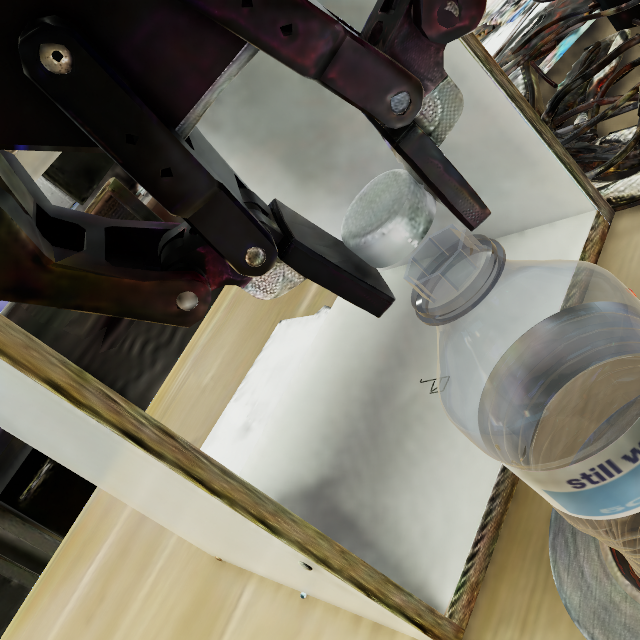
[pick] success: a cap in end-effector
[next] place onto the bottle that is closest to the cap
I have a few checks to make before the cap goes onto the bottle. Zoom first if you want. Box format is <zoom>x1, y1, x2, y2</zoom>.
<zoom>350, 170, 510, 330</zoom>
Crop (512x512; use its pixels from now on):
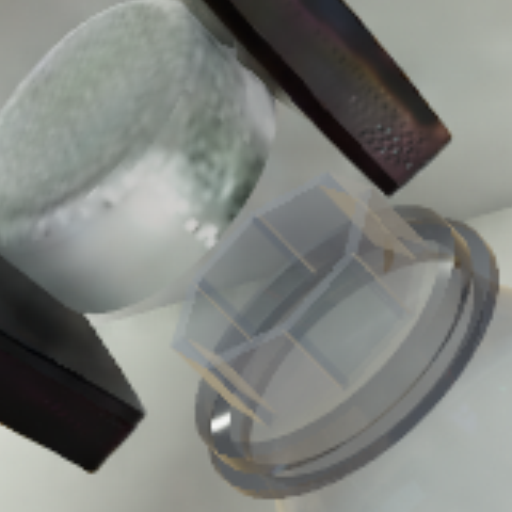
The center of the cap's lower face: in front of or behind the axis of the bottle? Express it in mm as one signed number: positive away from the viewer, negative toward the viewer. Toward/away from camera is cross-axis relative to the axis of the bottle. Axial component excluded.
+9.2
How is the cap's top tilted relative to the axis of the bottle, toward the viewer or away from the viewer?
Toward
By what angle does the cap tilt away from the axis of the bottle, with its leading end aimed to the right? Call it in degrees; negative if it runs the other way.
+4
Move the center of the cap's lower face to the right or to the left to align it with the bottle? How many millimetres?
2.0 mm right
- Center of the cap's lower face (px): (157, 188)
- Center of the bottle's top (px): (269, 267)
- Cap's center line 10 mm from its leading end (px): (78, 121)
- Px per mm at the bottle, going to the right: 12.2
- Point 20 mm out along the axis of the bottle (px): (110, 107)
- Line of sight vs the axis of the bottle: 64°
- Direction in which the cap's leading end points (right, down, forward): [0.72, 0.50, 0.48]
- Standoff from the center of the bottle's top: 8.3 mm
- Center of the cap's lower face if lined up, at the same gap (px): (205, 202)
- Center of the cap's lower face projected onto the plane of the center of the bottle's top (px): (220, 251)
